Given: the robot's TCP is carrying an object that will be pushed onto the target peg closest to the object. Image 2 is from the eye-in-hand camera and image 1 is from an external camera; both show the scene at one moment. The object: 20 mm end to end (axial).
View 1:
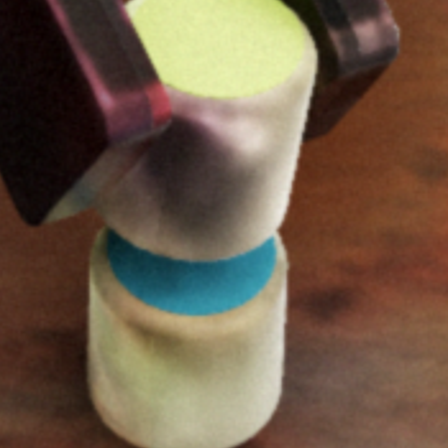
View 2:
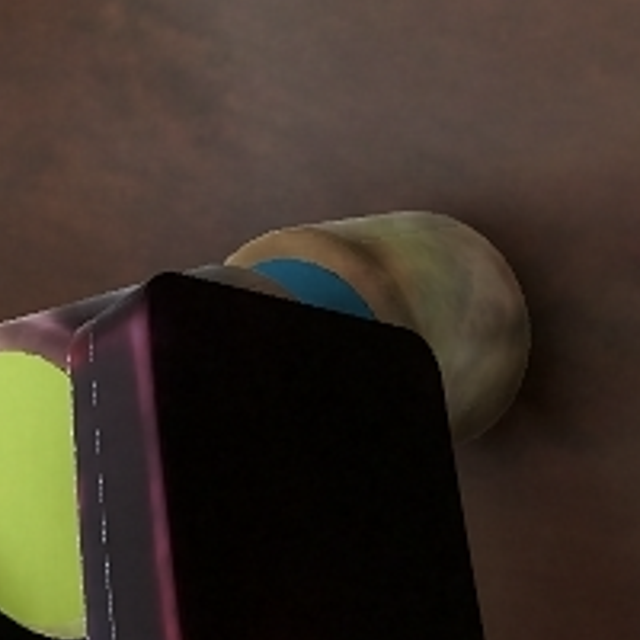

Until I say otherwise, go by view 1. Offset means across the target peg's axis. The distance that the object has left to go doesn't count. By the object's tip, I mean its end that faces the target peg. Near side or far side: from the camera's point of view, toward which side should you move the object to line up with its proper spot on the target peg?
Near side
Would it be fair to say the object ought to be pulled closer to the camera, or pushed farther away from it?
pulled
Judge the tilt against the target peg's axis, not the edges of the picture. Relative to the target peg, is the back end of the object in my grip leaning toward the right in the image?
Yes
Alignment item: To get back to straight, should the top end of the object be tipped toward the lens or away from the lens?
The top end should be tipped 7° toward the lens.
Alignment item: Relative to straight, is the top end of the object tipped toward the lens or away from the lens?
The top end is tipped 7° away from the lens.
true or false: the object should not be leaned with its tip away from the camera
false
